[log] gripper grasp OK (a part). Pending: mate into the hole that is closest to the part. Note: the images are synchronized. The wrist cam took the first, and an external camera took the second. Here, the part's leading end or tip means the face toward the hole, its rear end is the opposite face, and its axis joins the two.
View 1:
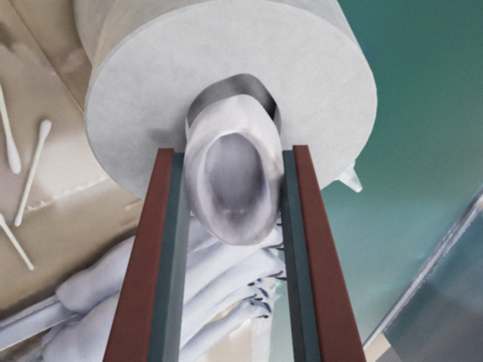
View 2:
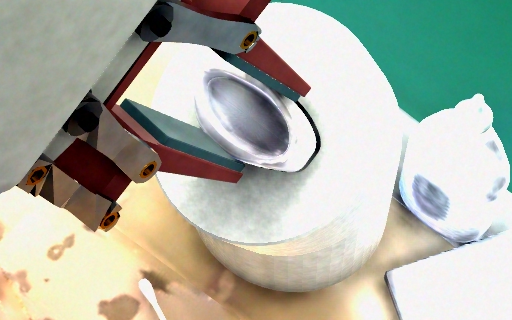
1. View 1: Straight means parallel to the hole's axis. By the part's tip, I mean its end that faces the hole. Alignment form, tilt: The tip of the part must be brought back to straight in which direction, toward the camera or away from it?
The tip must be brought back 2.2° toward the camera.

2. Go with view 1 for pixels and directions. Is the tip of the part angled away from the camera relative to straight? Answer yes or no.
yes

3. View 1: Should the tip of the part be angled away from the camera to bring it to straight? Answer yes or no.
no

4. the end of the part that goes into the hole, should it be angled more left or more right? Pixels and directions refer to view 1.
left

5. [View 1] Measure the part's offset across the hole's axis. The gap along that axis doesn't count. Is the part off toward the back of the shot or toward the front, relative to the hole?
Toward the back

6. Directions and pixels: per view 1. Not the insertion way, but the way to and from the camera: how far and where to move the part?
2.0 mm closer to the camera
